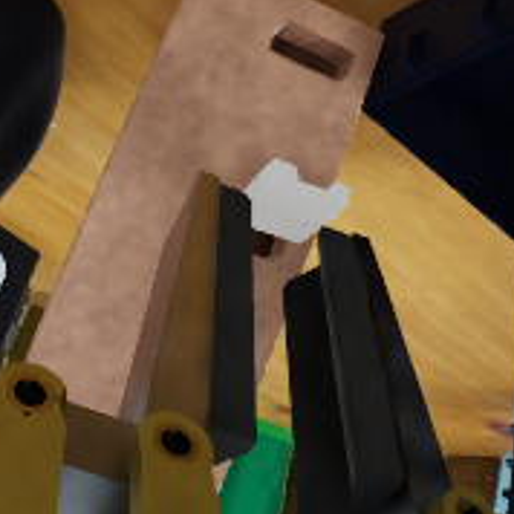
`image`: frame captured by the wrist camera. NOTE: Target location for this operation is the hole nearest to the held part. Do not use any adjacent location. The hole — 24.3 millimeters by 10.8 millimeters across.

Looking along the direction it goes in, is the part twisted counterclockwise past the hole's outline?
Yes.

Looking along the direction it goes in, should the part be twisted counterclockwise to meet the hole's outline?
No.

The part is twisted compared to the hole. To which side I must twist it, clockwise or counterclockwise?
Clockwise

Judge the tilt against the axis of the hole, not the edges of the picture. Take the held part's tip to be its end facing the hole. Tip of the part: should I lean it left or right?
Right.

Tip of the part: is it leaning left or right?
Left.

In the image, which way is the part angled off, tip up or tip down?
Tip down

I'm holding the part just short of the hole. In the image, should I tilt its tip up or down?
Up
